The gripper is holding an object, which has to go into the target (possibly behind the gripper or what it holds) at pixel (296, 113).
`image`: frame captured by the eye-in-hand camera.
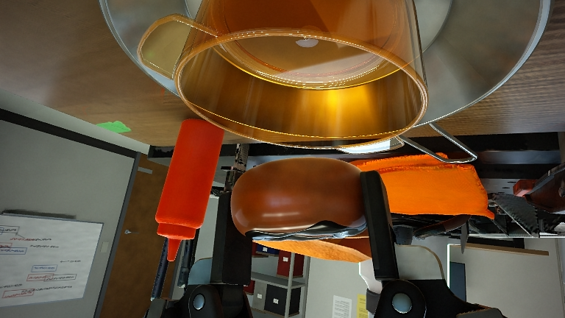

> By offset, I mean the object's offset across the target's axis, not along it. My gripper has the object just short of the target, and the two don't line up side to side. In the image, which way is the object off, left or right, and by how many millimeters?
Right, 4.9 mm
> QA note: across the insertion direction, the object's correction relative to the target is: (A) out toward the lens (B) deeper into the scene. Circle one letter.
A
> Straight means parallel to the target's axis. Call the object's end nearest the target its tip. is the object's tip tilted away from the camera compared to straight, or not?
yes
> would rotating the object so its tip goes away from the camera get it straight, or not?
no
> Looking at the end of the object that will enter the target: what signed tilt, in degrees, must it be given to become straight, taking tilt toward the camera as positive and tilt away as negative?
4.6°
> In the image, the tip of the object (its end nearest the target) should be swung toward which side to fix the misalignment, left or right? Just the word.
right
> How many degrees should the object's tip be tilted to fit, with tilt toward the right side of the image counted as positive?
7.5°
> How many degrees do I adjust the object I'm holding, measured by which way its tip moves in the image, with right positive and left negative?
7.5°
